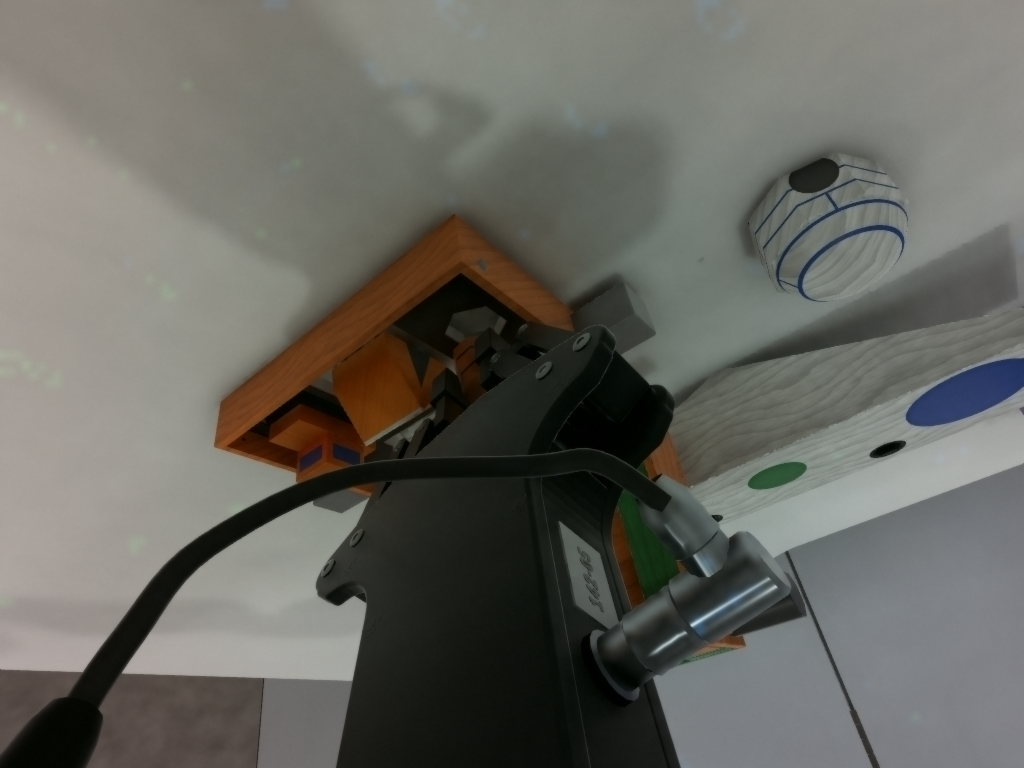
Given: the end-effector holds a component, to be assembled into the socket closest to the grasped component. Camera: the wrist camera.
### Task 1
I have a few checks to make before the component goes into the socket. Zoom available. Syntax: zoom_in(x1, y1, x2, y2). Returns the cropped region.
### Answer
zoom_in(410, 270, 550, 410)
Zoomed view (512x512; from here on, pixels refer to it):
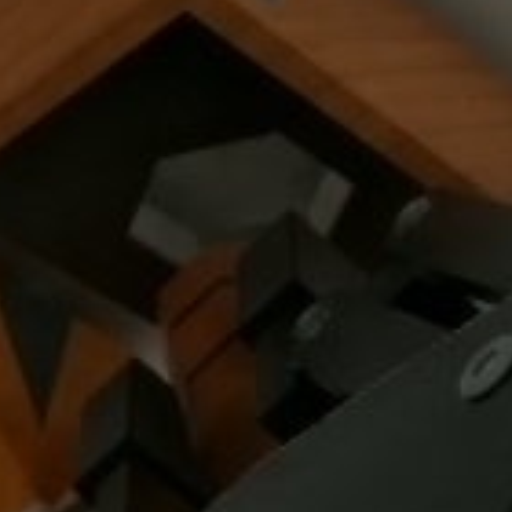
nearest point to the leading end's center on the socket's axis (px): x=243, y=234
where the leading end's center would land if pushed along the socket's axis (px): x=236, y=286

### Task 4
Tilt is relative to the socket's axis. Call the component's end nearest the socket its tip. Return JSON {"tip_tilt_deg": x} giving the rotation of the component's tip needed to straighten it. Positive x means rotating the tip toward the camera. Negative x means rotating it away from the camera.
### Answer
{"tip_tilt_deg": 17}

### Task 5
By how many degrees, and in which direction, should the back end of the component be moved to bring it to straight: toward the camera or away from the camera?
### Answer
17°, away from the camera
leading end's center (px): x=239, y=307

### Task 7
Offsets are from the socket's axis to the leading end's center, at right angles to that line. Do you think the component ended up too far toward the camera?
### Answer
No

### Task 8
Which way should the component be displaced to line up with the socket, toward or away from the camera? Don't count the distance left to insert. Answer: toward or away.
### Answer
toward
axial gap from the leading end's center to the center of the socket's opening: 2 mm
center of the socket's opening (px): x=239, y=212
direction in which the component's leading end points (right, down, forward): [-0.24, -0.59, 0.77]
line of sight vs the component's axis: 36 degrees
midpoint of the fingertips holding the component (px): x=256, y=356
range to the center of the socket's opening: 19.8 cm
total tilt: 18 degrees
